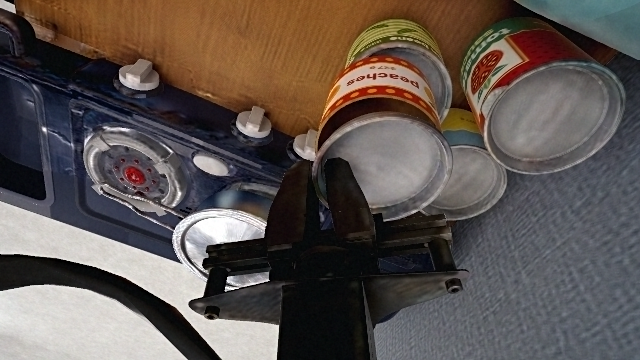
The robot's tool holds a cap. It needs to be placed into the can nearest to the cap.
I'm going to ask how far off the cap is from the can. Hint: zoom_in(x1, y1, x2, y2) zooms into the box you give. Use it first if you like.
zoom_in(260, 70, 510, 320)
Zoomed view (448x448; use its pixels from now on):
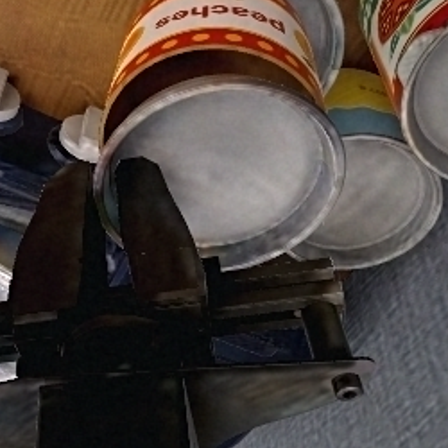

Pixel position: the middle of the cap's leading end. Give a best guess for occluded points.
[213, 168]

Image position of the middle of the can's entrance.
[211, 149]

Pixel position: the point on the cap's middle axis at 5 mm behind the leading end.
[216, 179]

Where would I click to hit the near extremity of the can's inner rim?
[213, 46]

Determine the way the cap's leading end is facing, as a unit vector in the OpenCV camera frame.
[-0.04, -0.66, 0.75]

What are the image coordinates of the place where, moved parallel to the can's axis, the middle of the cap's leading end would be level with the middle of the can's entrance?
[213, 150]

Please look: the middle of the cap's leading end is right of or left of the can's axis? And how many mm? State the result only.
right, 0.6 mm

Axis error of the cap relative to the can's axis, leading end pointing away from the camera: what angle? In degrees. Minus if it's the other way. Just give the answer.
-5

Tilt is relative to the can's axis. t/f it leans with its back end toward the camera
false

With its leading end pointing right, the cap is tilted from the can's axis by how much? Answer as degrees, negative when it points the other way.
-9

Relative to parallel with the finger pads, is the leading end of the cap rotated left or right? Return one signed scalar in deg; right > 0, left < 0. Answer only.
-2
